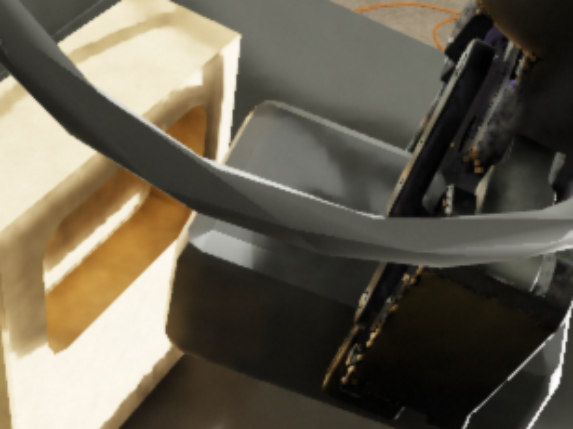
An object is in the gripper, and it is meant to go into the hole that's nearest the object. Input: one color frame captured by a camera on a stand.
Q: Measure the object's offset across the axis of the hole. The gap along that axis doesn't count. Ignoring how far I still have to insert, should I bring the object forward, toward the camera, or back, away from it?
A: I should bring it forward.
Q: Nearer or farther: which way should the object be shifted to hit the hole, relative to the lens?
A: Nearer
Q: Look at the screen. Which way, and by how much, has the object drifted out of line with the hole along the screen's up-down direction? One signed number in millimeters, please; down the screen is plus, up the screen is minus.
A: -12.1 mm
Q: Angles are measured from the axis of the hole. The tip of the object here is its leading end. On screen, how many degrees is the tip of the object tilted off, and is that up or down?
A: 5.4°, down
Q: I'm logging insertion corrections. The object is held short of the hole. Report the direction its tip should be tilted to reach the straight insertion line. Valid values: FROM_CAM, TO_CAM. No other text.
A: FROM_CAM
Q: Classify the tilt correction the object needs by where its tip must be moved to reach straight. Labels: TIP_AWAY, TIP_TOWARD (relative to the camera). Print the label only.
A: TIP_AWAY
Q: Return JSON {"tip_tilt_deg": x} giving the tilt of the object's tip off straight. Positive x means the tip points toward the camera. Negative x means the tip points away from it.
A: {"tip_tilt_deg": 11.2}
